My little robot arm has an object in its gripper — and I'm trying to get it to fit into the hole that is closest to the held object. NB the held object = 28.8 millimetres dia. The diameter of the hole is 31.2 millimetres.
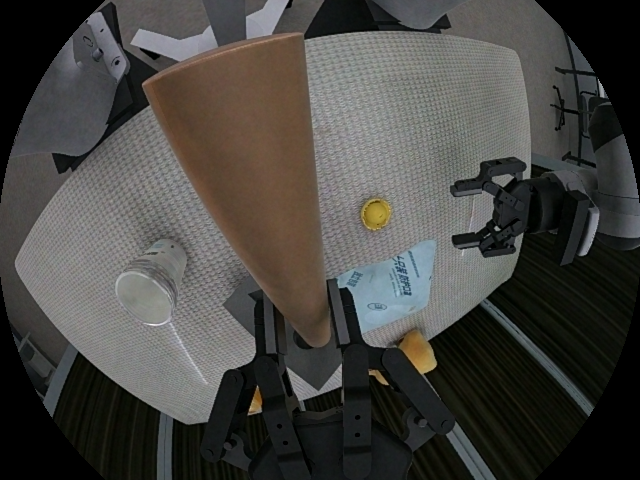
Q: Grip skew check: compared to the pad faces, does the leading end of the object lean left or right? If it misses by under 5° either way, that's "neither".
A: neither
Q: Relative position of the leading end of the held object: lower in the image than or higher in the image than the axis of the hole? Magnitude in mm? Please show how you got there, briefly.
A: Leading end at [317, 334], hole at [306, 336]
Gap along the axis ≈ 12.3 mm
Pushed straight in, it lands at [318, 336]
Its miss has a component of 0.1 px down in the image
Scale that way ≈ 0.85 px/mm
Offset = 0.1 / 0.85 = 0.1 mm
=> Lower, 0.1 mm
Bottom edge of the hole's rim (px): [306, 349]
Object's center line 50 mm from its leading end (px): [313, 325]
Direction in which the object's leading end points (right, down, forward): [0.06, 0.55, 0.83]
